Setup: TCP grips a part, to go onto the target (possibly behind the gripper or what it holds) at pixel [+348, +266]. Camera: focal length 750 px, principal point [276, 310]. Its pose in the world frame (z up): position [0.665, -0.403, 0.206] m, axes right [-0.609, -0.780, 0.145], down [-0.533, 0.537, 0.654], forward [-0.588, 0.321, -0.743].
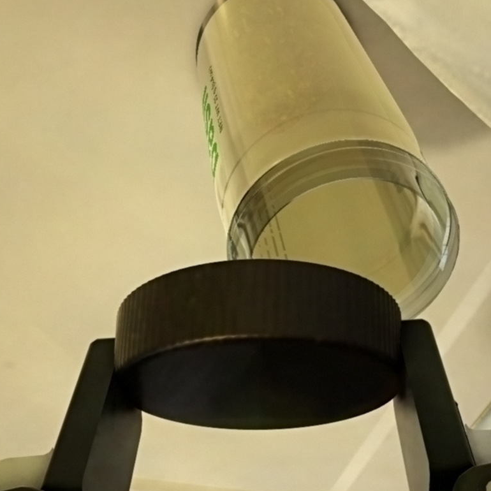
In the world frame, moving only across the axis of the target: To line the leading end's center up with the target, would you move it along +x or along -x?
-x
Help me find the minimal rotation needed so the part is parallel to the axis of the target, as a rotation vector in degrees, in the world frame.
[20, 15, 0]
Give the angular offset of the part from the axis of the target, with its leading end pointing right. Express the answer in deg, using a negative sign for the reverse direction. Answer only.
12
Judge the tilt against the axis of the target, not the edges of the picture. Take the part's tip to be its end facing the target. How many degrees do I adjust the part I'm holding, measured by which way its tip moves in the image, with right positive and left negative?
-12°
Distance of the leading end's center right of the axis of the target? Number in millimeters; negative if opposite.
-19.0
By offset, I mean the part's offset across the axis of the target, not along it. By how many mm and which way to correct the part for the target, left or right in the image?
19.0 mm right
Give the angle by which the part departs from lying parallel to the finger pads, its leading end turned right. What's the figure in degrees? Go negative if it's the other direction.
2
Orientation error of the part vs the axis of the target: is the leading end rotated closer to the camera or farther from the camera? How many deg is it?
22° closer
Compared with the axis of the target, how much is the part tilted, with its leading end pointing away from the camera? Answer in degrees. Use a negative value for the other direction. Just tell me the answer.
-22
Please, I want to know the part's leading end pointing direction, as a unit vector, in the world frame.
[0.25, -0.34, -0.91]
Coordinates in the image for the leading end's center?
[259, 324]
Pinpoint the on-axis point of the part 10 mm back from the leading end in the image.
[259, 376]
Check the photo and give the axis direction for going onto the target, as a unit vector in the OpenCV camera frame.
[-0.14, -0.65, 0.74]
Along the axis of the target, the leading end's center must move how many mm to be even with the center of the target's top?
11.5 mm
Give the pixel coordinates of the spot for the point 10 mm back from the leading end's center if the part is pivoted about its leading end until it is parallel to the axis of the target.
[266, 363]
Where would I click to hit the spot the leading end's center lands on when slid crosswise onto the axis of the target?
[361, 304]
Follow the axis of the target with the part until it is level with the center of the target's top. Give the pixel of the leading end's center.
[251, 285]
